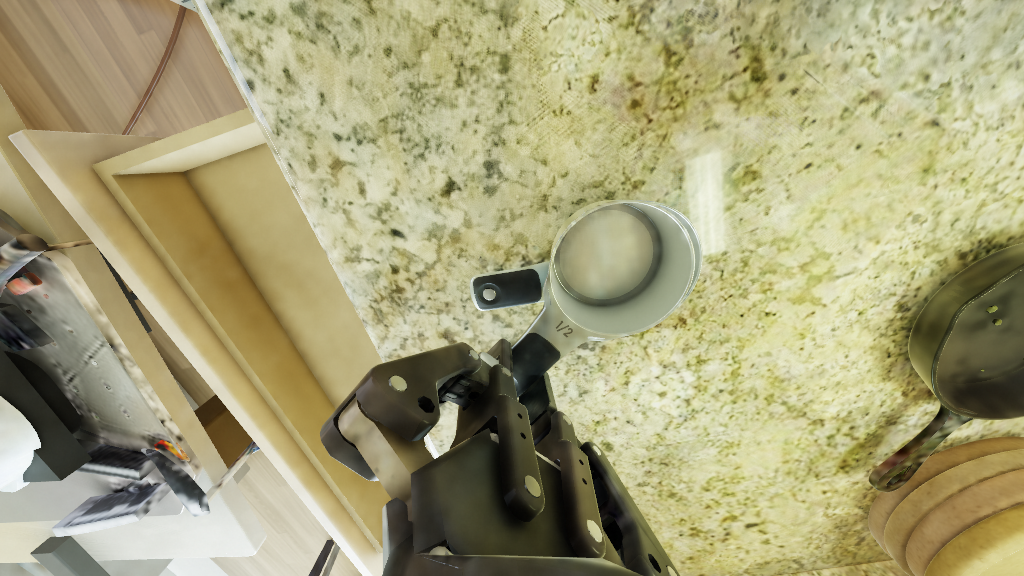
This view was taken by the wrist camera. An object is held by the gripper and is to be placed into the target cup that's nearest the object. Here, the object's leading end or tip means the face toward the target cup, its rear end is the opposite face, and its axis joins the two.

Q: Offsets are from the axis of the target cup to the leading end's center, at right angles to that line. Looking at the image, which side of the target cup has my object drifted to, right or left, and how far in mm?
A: Left, 21 mm
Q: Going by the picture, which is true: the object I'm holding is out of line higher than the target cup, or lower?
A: higher
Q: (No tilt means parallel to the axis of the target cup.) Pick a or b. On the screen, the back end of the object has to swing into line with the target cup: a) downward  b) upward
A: a
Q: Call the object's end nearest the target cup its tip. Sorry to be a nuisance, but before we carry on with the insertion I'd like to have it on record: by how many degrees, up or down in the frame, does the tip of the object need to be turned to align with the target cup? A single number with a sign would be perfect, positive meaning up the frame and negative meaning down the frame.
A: +2°
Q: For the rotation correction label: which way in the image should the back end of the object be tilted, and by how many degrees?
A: Right, 2°
